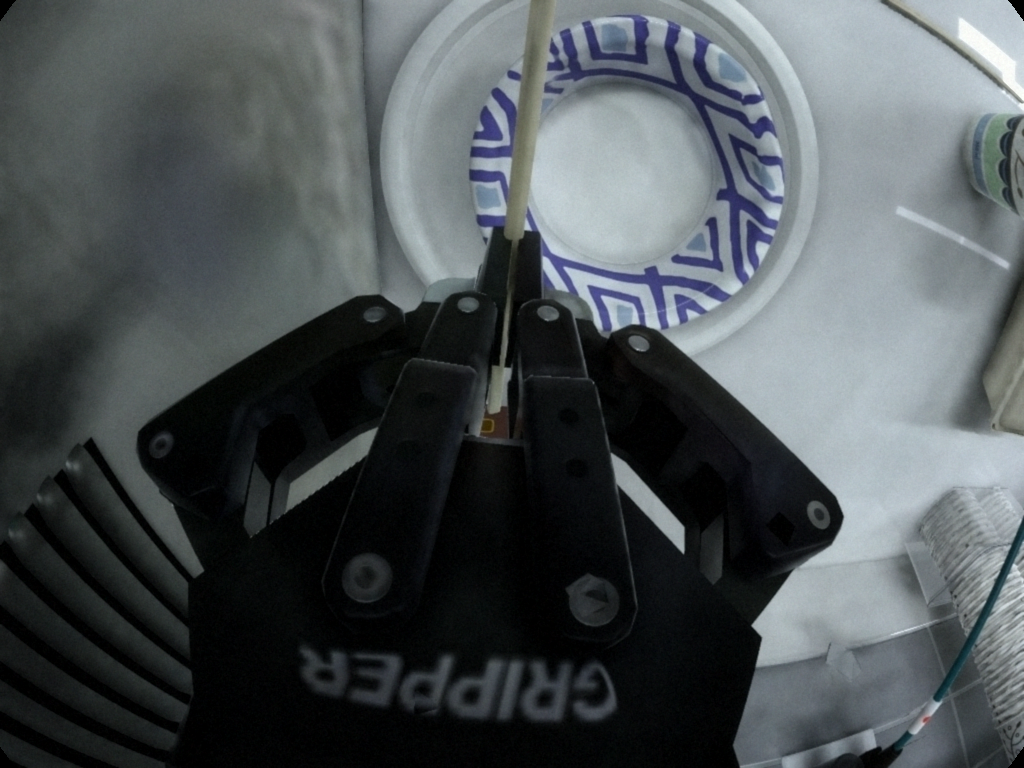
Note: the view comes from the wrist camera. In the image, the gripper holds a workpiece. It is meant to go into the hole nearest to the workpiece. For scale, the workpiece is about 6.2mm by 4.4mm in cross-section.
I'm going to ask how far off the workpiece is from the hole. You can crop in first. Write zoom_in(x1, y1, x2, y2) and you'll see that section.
zoom_in(430, 370, 530, 470)
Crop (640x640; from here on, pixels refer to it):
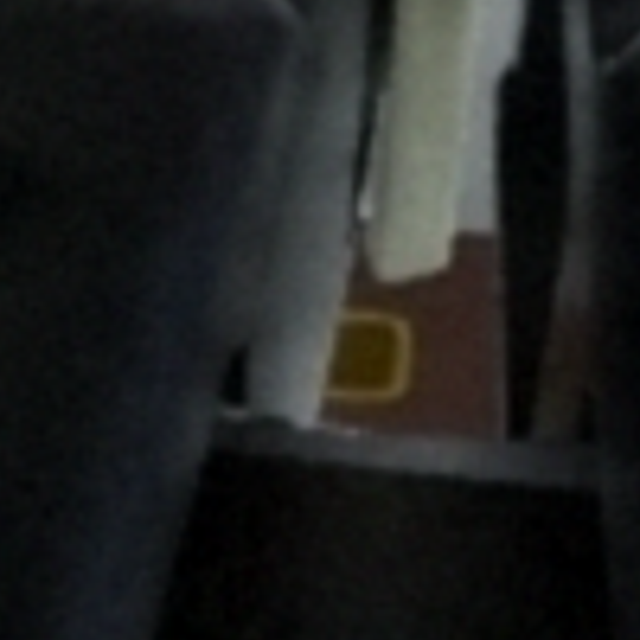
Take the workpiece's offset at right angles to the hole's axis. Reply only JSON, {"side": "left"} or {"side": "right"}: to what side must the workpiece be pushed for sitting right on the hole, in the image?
{"side": "left"}
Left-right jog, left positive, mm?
3.6 mm
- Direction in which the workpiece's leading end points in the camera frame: [-0.08, 0.45, 0.89]
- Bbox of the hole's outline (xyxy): [299, 316, 401, 392]
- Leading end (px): (407, 253)
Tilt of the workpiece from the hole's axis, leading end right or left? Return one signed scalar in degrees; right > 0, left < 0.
1
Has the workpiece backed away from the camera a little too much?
Yes
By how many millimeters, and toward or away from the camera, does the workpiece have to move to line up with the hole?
3.3 mm toward the camera.
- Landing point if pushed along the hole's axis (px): (397, 323)
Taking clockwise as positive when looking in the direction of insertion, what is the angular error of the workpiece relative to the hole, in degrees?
-20°
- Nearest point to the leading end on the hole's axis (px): (357, 285)
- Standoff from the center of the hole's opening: 15.7 mm
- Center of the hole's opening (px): (350, 354)
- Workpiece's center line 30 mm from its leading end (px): (425, 84)
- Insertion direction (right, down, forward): [-0.09, 0.44, 0.89]
